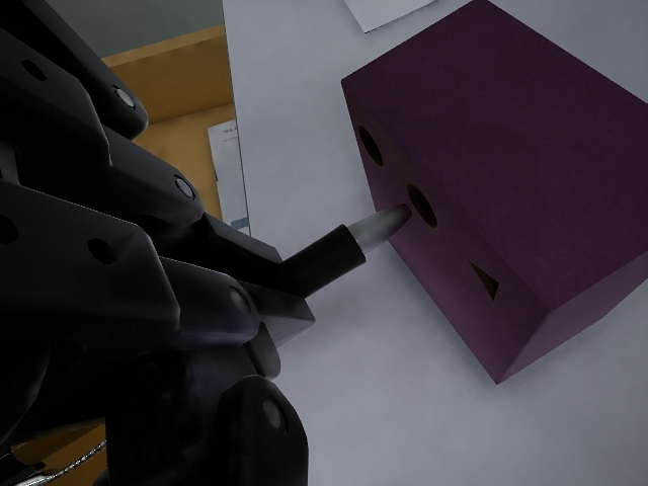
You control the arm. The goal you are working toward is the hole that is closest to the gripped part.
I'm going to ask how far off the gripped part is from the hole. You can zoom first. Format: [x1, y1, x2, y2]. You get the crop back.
[250, 110, 480, 340]
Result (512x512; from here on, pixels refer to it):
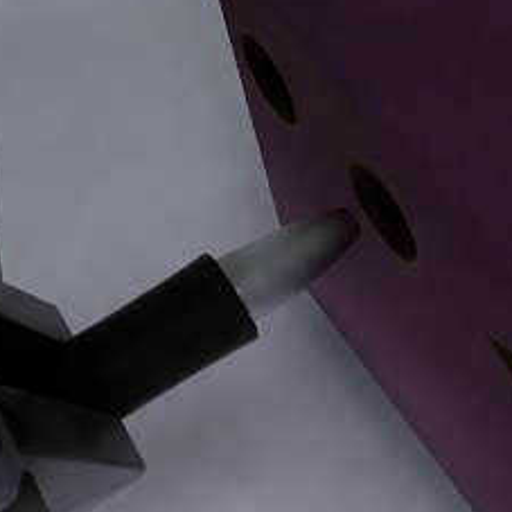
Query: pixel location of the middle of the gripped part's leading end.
(354, 219)
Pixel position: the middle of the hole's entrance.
(382, 212)
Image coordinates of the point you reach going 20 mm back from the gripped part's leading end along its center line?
(210, 308)
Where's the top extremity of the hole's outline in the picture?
(351, 163)
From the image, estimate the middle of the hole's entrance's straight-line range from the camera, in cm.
11.7 cm
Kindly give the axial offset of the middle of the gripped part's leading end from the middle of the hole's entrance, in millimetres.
4.3 mm
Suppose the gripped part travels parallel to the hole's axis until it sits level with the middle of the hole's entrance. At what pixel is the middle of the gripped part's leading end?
(384, 200)
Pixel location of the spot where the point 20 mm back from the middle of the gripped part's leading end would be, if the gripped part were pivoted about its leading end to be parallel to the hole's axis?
(210, 308)
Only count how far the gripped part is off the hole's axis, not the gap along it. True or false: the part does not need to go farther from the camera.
False
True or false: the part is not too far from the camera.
True
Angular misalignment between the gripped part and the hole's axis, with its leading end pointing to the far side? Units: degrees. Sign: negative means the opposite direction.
0
